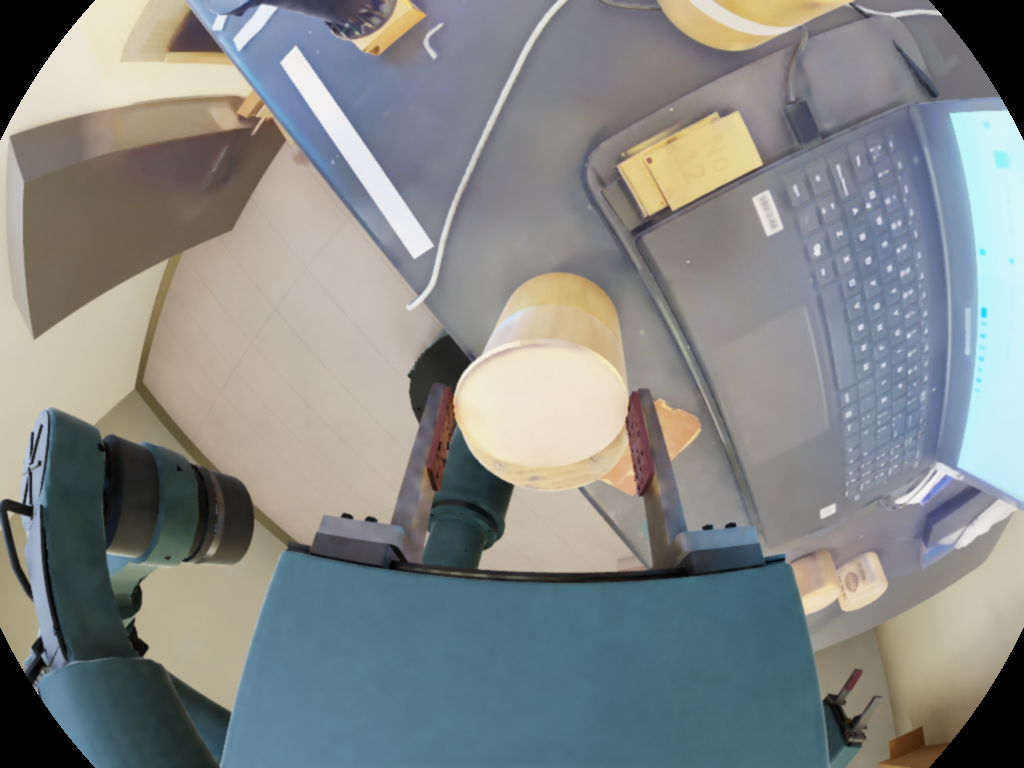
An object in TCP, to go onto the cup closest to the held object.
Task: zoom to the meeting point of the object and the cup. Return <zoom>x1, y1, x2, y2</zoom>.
<zoom>310, 130, 740, 560</zoom>
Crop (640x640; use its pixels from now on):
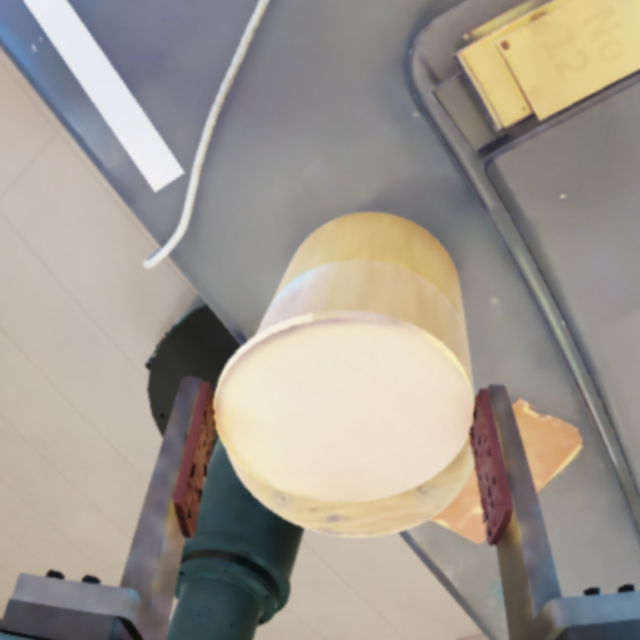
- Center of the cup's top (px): (345, 462)
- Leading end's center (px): (343, 417)
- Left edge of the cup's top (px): (232, 441)
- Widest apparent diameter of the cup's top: 229 px
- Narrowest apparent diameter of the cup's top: 171 px
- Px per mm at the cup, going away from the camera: 2.3
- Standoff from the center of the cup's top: 9 mm
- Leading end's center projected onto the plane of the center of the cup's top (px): (347, 398)

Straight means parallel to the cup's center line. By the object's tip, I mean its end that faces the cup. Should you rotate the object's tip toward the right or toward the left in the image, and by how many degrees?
Toward the right, 7°

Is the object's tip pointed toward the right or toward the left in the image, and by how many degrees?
Toward the left, 7°

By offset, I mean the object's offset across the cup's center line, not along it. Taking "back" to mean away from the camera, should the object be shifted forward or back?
back

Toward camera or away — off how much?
25 mm toward the camera.

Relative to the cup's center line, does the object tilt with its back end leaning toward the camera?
No

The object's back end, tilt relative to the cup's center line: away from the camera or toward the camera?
Away
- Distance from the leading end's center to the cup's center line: 25 mm
